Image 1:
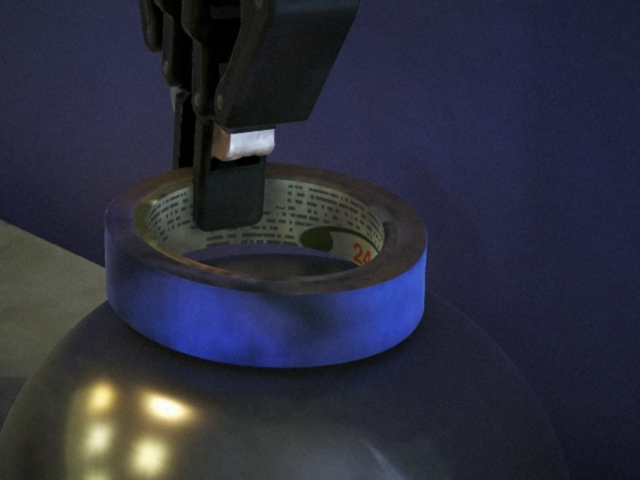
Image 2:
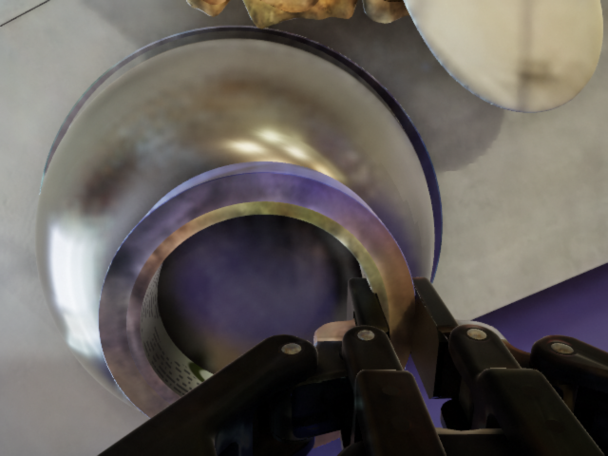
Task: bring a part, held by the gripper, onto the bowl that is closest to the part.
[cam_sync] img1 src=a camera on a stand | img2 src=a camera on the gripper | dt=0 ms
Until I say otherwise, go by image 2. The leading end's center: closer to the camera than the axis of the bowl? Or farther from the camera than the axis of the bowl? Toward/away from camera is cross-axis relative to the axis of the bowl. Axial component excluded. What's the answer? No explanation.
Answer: closer
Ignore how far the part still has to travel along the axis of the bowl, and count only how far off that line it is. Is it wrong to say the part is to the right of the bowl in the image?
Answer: No
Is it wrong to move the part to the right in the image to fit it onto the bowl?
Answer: Yes
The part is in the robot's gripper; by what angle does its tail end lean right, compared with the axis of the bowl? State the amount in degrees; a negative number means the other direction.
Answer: 0
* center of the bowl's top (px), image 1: (293, 314)
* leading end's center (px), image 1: (266, 292)
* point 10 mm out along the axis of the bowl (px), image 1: (294, 284)
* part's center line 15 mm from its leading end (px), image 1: (268, 247)
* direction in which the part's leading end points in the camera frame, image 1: [-0.06, 0.91, 0.41]
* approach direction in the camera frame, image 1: [-0.06, 0.91, 0.41]
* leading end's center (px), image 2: (261, 297)
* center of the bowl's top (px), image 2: (224, 304)
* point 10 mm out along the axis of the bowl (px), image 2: (220, 317)
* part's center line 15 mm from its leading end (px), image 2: (258, 316)
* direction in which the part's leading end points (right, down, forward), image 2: [-0.02, -0.28, 0.96]
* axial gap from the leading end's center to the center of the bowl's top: 0.15 cm
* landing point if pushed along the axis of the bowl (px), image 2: (261, 295)
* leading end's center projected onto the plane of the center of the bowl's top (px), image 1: (266, 297)
